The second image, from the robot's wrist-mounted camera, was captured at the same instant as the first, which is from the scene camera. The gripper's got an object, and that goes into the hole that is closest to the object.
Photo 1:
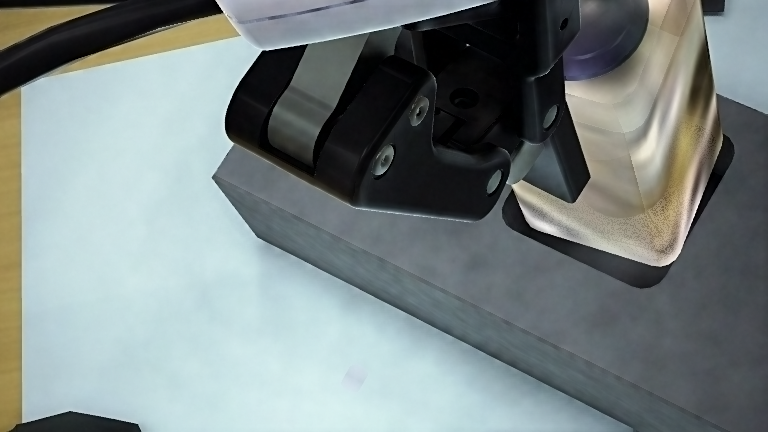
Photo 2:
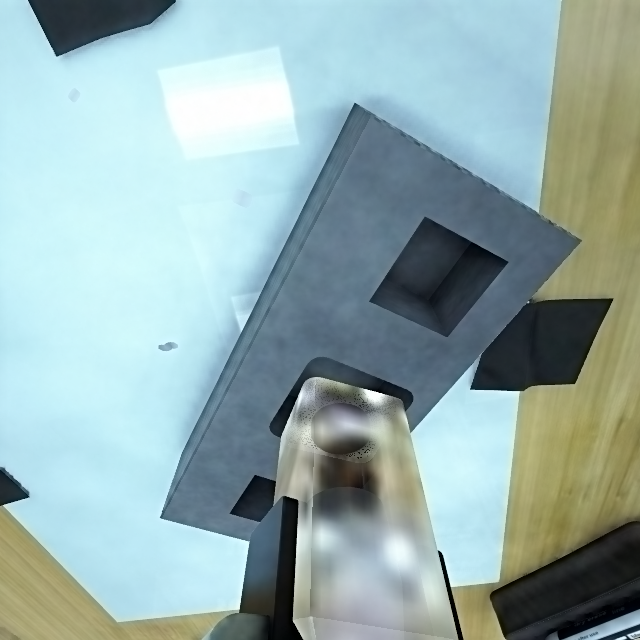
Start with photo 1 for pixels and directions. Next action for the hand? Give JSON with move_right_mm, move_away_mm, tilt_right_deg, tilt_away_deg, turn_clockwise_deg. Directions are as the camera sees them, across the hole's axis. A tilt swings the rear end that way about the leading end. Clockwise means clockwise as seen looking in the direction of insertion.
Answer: {"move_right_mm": -1.8, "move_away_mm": 0.5, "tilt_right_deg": -1, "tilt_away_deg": 2, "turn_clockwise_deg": 8}

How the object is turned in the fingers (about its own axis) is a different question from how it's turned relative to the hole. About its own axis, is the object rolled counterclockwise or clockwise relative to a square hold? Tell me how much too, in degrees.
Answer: Counterclockwise, 11°
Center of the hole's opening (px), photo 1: (617, 181)
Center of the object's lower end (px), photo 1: (623, 177)
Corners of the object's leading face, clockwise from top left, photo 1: (577, 86), (729, 128), (672, 273), (518, 226)
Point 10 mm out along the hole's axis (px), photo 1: (611, 163)
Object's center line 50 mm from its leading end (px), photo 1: (596, 80)
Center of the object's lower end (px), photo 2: (340, 421)
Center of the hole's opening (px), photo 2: (339, 414)
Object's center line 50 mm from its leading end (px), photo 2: (346, 559)
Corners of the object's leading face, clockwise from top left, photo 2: (307, 371), (408, 398), (367, 463), (277, 442)
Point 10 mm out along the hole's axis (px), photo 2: (341, 434)
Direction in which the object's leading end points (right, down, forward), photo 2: [0.01, -0.54, 0.84]
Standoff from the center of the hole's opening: 2.1 mm
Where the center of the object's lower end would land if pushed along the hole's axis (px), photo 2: (339, 417)
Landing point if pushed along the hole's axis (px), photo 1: (624, 181)
